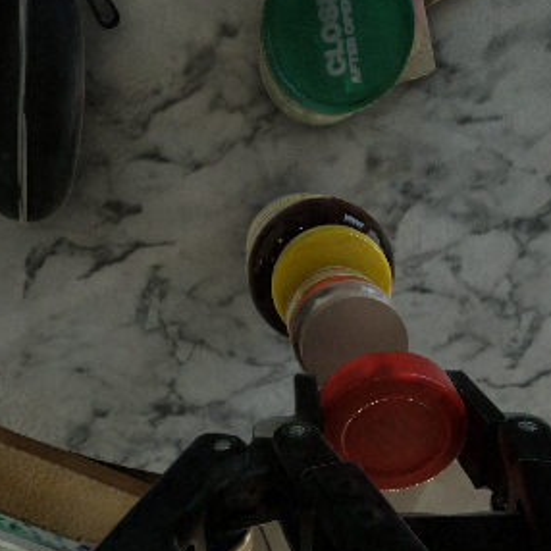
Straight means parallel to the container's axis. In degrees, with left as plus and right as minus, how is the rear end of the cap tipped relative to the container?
+4°
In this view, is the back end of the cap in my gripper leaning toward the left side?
Yes
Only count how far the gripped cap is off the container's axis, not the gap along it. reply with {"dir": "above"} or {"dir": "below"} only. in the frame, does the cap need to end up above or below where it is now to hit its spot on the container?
{"dir": "above"}
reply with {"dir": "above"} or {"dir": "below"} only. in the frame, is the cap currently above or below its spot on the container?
{"dir": "below"}
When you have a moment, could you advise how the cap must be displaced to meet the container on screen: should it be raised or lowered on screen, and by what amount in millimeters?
Raised, 9.4 mm
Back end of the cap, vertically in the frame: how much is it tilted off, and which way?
13°, down
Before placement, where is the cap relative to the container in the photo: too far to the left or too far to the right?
It's too far to the right.
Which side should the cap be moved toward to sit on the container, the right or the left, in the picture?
left
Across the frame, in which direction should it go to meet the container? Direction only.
left
